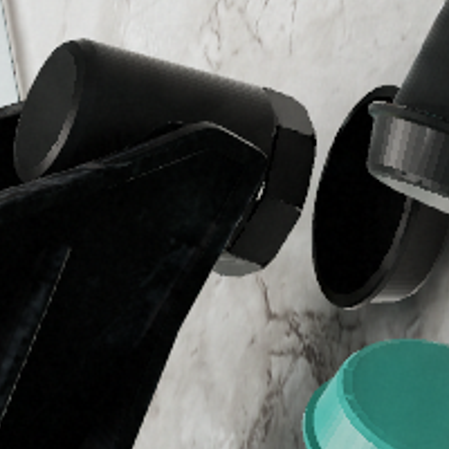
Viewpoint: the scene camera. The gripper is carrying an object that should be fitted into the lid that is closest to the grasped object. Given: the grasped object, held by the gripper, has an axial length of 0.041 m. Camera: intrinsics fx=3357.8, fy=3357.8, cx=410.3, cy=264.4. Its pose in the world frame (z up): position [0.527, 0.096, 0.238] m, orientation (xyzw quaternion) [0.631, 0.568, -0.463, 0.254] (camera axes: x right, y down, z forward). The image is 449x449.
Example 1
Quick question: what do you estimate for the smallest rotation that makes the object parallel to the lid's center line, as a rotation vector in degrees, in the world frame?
[3, 5, 0]

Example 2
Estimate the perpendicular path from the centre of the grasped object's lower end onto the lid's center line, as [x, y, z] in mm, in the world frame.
[3.8, 18.1, 0.0]

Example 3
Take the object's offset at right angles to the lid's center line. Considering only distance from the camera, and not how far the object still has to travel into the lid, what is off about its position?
It is too far from the camera

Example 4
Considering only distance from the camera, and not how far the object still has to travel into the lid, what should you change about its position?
Move it closer to the camera

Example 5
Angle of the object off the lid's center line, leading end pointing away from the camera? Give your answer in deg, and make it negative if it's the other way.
1.1

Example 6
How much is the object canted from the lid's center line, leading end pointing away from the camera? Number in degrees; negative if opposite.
1.1

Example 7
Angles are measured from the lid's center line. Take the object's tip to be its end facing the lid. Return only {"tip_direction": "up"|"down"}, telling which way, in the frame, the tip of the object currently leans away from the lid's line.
{"tip_direction": "down"}

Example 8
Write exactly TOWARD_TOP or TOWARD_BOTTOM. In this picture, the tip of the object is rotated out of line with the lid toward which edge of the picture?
TOWARD_BOTTOM
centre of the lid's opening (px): [362, 195]
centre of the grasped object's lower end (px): [268, 189]
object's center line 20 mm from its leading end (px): [161, 151]
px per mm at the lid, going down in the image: 6.3
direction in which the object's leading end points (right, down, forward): [0.84, 0.30, 0.46]
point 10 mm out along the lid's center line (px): [306, 181]
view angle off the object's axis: 65.5°

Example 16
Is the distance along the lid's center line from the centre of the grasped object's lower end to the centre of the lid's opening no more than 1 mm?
no
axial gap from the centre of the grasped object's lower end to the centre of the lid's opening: 8.1 mm
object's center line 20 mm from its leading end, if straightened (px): [157, 163]
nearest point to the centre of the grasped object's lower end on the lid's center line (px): [317, 184]
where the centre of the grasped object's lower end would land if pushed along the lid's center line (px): [312, 200]
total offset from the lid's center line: 18.5 mm
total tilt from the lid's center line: 5.9°
